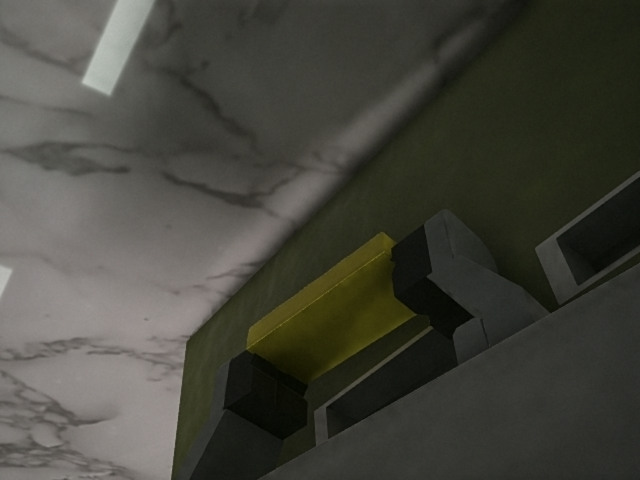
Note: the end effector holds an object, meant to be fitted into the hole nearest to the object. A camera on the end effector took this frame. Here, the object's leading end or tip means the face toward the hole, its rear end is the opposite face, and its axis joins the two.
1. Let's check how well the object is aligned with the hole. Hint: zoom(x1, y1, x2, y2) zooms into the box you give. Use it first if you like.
zoom(240, 90, 630, 480)
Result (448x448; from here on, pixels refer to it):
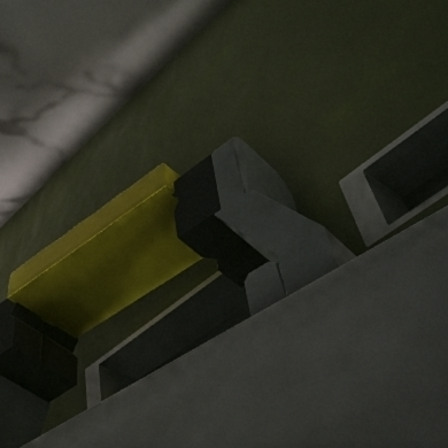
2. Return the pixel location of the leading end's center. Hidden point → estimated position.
(147, 280)
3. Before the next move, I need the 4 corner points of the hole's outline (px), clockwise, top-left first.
(98, 364), (262, 244), (278, 299), (102, 418)
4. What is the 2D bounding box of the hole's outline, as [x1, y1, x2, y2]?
[98, 244, 278, 418]
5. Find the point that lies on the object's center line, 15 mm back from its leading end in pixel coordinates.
(96, 244)
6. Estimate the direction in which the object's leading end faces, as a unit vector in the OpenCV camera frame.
[0.70, 0.54, 0.46]
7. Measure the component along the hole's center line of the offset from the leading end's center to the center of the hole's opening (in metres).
0.006 m
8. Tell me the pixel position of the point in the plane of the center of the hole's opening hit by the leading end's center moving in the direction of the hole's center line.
(169, 290)
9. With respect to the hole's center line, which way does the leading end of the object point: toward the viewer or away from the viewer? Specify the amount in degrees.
away, 2°
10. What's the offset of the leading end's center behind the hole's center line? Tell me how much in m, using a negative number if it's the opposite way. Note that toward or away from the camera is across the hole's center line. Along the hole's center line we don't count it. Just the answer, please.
0.009
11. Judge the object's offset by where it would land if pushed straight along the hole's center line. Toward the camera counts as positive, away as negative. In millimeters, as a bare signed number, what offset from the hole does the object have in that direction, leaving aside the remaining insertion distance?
-9
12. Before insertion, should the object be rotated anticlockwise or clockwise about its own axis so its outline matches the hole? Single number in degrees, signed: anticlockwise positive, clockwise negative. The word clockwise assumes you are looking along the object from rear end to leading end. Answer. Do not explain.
-1
